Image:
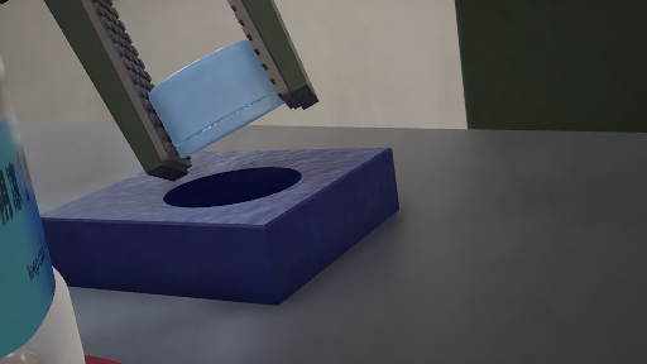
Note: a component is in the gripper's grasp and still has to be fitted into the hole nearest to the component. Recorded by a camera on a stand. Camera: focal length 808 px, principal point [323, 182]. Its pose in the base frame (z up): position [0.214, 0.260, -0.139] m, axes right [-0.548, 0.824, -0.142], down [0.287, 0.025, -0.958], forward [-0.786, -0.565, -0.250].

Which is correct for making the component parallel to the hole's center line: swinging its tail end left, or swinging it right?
right
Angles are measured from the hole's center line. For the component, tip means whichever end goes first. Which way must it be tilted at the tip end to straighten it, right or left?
left
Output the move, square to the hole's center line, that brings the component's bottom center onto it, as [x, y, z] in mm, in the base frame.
[2.1, -2.1, 0.0]
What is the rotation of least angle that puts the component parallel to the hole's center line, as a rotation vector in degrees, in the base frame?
[-22, -5, 0]
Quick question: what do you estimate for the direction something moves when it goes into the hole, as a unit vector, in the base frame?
[0.00, 0.00, -1.00]
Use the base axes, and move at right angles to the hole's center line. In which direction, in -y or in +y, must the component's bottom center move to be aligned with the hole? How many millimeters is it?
-y, 2.1 mm
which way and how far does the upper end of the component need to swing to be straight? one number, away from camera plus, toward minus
-11.3°
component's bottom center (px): [234, 130]
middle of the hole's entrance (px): [232, 185]
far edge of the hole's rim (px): [230, 170]
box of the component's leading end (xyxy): [181, 101, 287, 159]
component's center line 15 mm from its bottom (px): [206, 79]
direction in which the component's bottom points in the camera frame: [0.48, 0.87, 0.09]
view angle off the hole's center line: 76.2°
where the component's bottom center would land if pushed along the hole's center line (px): [244, 183]
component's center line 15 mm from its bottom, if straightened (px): [224, 73]
